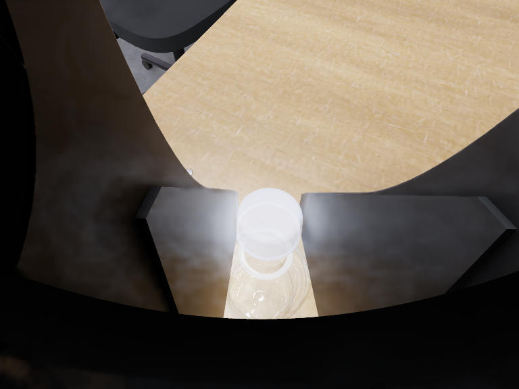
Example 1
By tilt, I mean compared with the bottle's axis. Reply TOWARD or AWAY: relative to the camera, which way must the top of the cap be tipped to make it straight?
TOWARD
